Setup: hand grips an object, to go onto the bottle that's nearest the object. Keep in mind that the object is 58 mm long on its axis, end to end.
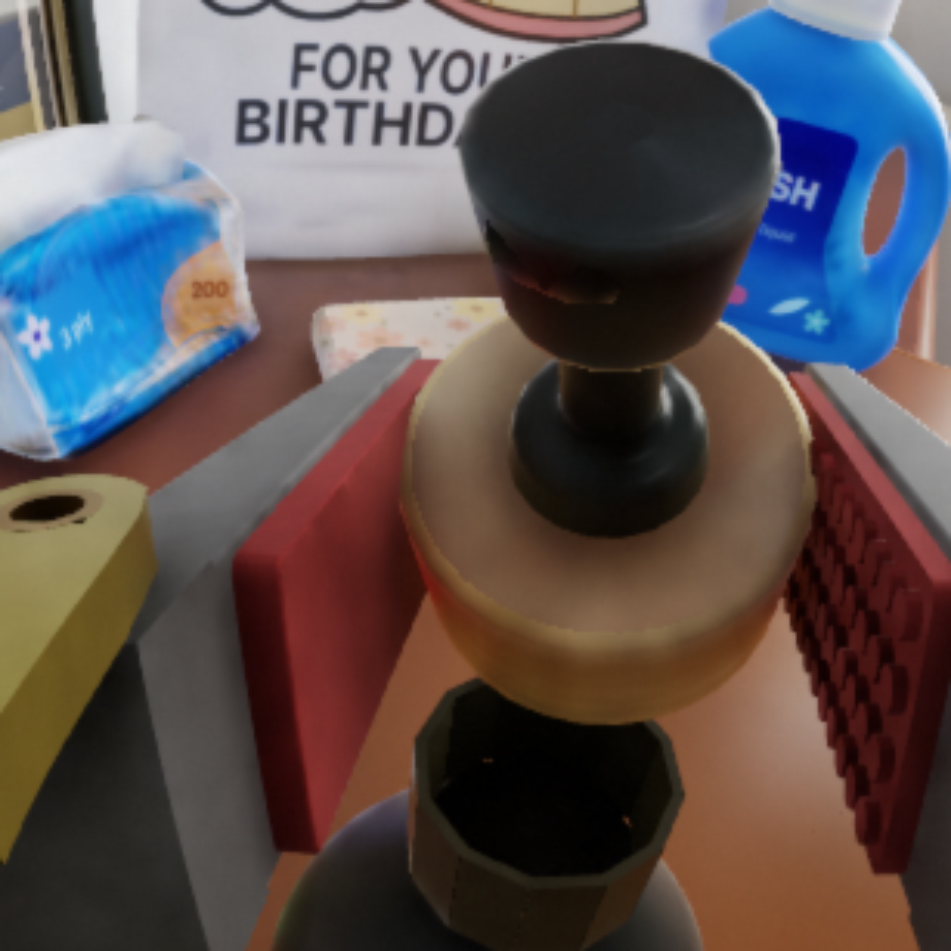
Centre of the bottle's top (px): (549, 768)
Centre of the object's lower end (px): (605, 558)
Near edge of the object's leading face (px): (566, 725)
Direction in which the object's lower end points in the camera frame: [-0.05, 0.44, 0.90]
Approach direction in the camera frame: [-0.22, 0.72, 0.65]
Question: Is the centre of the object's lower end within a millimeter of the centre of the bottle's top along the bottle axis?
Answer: No
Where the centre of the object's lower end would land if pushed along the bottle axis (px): (566, 695)
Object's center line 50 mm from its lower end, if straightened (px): (735, 102)
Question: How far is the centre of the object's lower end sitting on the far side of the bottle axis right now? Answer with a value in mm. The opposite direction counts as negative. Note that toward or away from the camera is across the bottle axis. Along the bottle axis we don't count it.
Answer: 11.3
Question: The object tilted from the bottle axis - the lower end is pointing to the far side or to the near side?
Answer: Far side
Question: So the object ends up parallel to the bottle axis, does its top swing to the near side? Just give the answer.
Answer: No
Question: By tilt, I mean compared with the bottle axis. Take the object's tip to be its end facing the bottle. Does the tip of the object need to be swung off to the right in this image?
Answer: No.
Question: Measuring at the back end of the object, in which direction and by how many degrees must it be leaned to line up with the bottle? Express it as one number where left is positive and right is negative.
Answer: -6°
